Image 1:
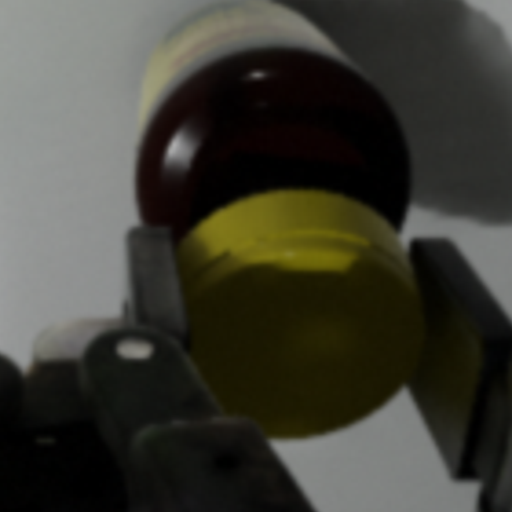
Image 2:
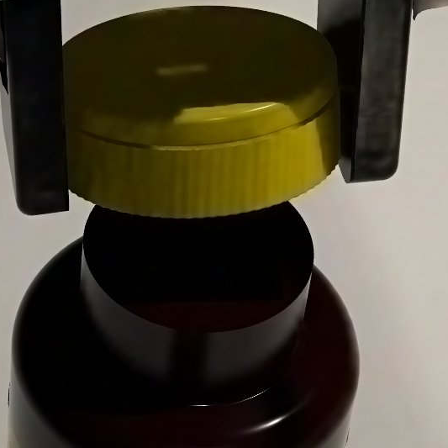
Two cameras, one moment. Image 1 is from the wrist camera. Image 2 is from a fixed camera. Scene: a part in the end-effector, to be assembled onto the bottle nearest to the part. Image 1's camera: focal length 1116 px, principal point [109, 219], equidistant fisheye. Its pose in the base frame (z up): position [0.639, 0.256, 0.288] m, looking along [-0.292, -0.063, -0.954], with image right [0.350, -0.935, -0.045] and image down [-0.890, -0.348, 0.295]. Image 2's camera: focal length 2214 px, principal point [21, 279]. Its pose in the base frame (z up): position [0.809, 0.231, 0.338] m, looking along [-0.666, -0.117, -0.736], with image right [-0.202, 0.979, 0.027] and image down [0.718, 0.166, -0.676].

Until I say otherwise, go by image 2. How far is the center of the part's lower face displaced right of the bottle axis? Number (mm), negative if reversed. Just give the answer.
-1.9
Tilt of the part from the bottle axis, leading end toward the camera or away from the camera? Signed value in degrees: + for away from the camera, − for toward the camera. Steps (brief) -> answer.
If it were straight, the part would be seen about 46° from end-on
It's seen about 65° from end-on
Its rear end leans 65 - 46 = 19° away from the camera, so its leading end points toward the camera
Answer: -19
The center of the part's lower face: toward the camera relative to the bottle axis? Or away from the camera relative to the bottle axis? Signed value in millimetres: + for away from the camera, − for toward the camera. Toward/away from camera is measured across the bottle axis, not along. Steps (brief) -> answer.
Image 2: leading end at [195, 153], bottle at [198, 245]
Image 1: leading end at [286, 292], bottle at [287, 220]
Let g be the gap along the axis, d the offset away from image 2's camera, and s the offset to the right in image 2
s ≈ -1.9 mm
In image 2 it looks 12.6 mm out along the axis: 0.69 g + 0.72 d = 12.6
In image 1 it looks -4.0 mm across the axis (right is positive): -0.62 d - 0.78 s = -4.0
Solving: g = 9.0 mm, d = 8.8 mm
Answer: 8.8
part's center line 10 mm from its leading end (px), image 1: [294, 335]
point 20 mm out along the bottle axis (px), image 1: [302, 261]
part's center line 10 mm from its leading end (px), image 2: [192, 87]
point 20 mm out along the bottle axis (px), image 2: [211, 141]
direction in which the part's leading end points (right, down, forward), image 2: [0.08, 0.88, 0.48]
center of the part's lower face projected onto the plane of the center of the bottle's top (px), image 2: [190, 198]
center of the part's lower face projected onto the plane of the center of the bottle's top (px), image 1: [280, 272]
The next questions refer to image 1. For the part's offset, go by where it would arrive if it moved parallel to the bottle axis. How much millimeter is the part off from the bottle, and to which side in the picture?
3.7 mm to the left
